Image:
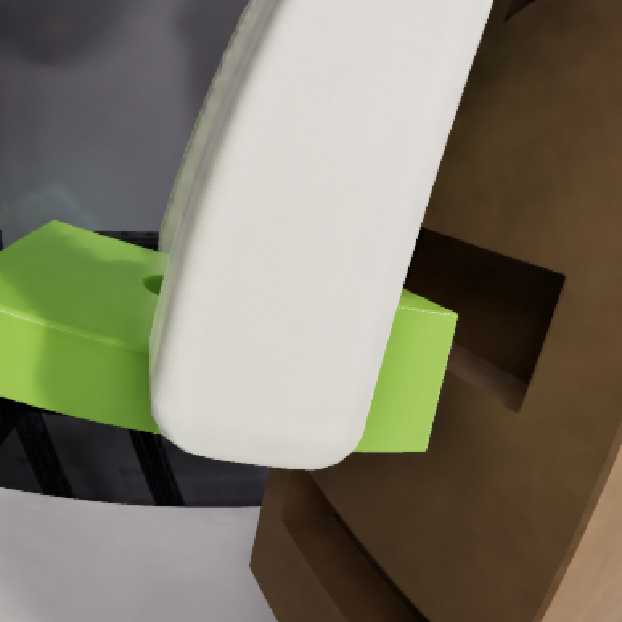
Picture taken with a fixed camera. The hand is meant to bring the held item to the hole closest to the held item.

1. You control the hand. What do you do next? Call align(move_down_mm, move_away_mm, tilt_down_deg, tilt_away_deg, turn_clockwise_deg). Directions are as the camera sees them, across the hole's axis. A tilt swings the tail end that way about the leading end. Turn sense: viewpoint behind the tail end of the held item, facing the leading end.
align(-9.1, -3.2, -3, -5, 3)
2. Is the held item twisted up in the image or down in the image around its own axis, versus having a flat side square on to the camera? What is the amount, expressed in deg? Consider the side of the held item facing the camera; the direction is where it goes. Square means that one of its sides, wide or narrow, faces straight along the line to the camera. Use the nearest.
12.9° down
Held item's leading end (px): (358, 324)
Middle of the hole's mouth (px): (425, 289)
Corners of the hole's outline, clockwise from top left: (371, 208), (566, 275), (518, 414), (342, 295)
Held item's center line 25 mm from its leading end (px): (221, 298)
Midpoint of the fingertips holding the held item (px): (200, 314)
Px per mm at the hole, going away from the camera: 3.2
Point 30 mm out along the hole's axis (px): (277, 247)
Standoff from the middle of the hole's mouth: 10.8 mm
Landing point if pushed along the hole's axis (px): (406, 334)
